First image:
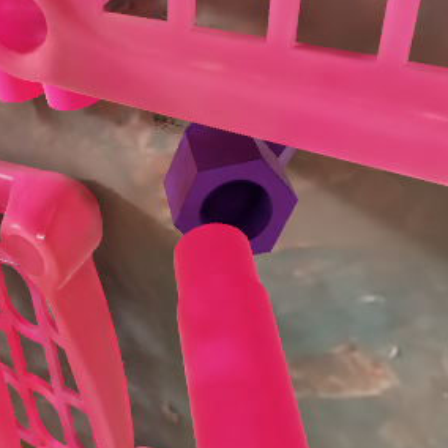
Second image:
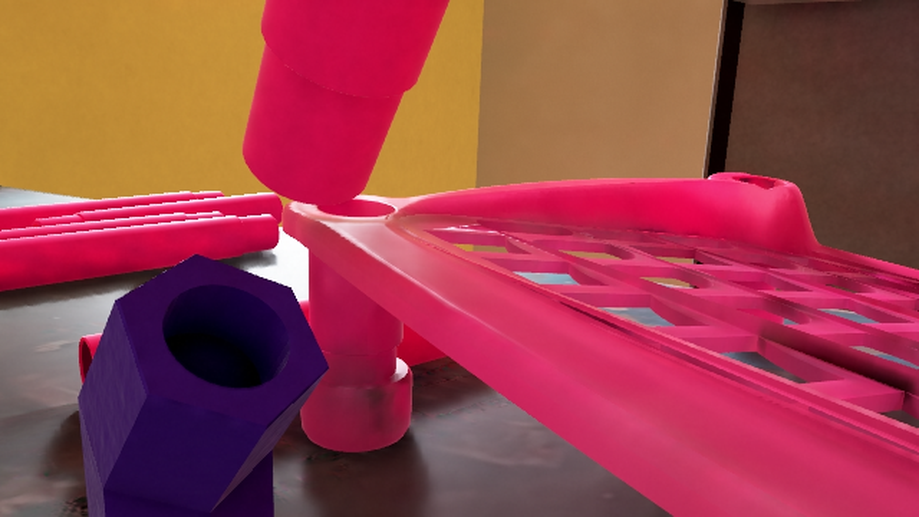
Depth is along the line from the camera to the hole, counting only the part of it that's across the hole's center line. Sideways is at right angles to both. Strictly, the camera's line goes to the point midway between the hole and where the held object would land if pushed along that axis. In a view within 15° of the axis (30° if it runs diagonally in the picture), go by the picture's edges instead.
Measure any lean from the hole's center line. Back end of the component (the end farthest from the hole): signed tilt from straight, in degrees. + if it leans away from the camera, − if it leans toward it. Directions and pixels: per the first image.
8°
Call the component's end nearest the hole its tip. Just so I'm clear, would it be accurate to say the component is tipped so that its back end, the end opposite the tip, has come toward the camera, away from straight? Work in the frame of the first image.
No
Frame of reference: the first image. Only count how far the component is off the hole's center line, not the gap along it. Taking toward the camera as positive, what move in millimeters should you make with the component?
-9.6 mm
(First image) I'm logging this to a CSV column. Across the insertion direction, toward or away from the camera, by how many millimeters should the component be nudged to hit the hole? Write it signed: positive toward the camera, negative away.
-9.6
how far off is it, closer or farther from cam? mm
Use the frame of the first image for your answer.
closer, 9.6 mm
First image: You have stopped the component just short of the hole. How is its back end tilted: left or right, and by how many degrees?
Left, 4°
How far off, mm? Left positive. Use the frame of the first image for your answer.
11.0 mm
